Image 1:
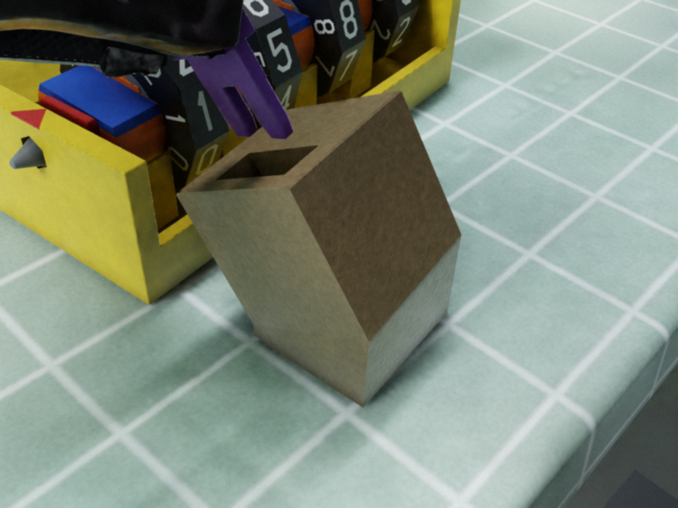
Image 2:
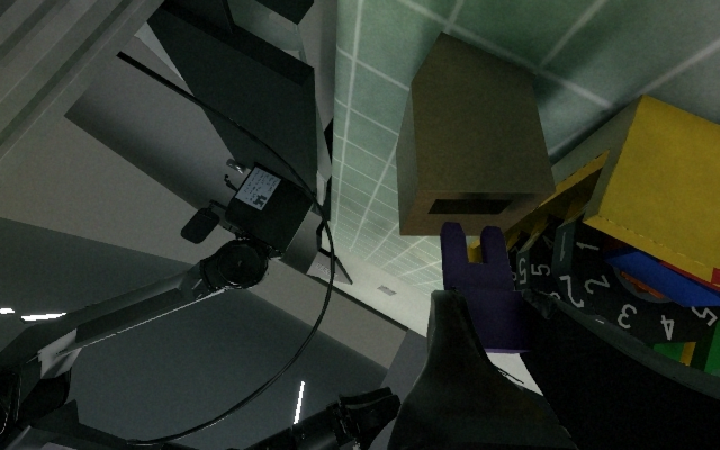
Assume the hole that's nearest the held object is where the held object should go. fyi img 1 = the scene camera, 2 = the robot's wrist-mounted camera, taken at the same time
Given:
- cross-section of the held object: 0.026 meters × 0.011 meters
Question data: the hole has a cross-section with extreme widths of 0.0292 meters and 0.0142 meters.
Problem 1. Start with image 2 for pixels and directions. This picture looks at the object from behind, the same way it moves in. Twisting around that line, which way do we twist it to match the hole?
Counterclockwise.
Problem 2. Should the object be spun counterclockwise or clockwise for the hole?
Counterclockwise
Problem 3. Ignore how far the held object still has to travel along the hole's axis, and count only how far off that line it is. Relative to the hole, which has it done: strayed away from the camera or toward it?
away
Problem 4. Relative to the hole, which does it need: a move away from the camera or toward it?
toward
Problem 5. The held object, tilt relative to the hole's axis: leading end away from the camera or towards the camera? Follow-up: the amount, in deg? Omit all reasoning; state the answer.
away, 6 degrees
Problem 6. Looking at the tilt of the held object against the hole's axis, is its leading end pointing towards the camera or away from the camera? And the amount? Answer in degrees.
away, 6 degrees
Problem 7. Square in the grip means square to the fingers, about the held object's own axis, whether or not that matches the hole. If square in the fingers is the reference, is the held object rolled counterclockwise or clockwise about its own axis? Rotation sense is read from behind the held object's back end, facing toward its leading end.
clockwise
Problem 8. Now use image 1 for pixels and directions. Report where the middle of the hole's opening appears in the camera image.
(265, 163)
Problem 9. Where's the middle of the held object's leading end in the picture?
(265, 135)
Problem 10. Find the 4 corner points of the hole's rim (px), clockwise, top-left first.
(215, 180), (248, 153), (318, 145), (284, 174)
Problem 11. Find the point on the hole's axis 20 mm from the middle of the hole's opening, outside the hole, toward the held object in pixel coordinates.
(229, 95)
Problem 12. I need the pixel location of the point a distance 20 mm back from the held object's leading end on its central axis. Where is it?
(227, 70)
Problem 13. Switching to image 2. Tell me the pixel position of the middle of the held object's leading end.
(471, 225)
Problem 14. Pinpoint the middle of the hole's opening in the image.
(469, 207)
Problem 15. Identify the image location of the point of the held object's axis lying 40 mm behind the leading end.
(484, 329)
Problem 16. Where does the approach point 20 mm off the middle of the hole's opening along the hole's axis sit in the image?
(475, 257)
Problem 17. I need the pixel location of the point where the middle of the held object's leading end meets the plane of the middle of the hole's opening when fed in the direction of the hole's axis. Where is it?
(469, 213)
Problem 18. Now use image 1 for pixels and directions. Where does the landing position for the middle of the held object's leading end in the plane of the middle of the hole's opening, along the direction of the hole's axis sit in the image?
(274, 152)
